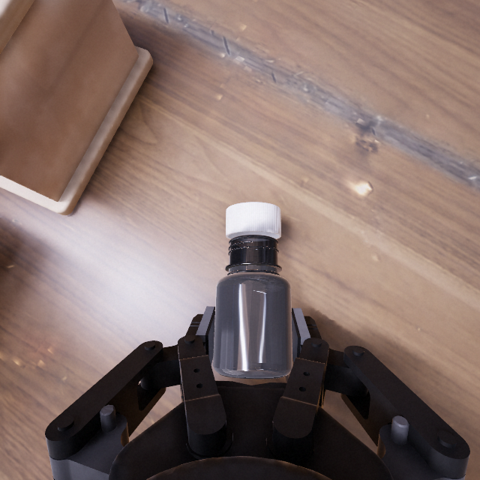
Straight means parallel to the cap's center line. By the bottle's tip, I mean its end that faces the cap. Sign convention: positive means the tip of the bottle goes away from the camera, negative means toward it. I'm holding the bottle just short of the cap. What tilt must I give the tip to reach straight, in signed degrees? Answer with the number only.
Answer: -6
